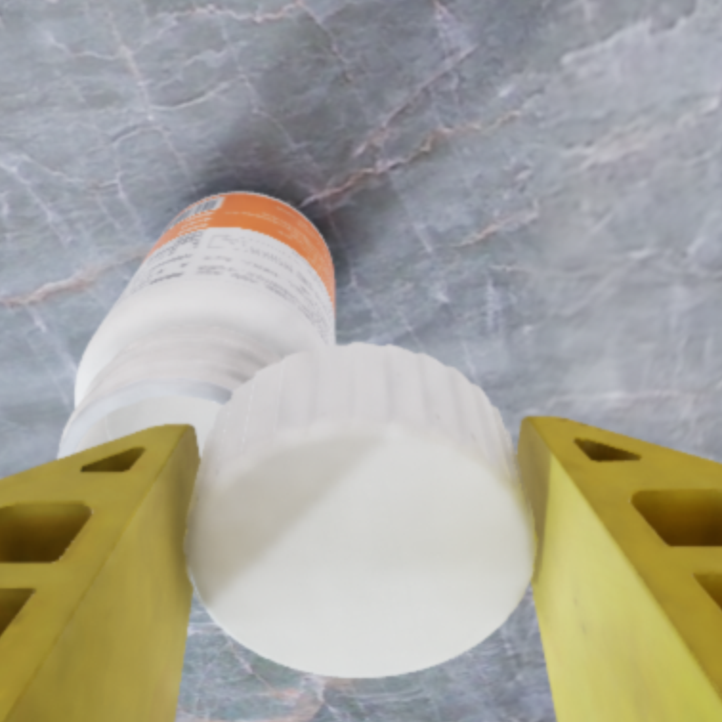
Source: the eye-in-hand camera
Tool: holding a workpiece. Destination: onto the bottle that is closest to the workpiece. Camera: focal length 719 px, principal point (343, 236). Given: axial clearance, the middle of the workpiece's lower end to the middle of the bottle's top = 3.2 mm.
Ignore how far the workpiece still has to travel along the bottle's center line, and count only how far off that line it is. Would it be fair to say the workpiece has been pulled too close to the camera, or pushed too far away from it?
pulled
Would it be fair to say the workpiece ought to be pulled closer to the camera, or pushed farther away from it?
pushed
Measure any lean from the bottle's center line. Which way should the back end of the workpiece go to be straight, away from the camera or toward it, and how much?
Toward the camera, 4.4 degrees.
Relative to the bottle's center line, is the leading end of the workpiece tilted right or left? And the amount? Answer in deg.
right, 0.4°
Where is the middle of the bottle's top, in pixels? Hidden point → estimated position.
(181, 491)
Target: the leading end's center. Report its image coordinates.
(358, 474)
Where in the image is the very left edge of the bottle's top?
(50, 478)
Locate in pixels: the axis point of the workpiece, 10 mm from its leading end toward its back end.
(359, 532)
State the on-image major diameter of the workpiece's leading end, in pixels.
310 px
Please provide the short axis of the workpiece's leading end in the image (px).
242 px
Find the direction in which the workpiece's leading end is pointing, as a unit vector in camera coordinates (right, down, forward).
[0.00, -0.41, 0.91]
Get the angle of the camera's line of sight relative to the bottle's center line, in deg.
40.6°
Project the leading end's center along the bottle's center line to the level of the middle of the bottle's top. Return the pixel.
(357, 459)
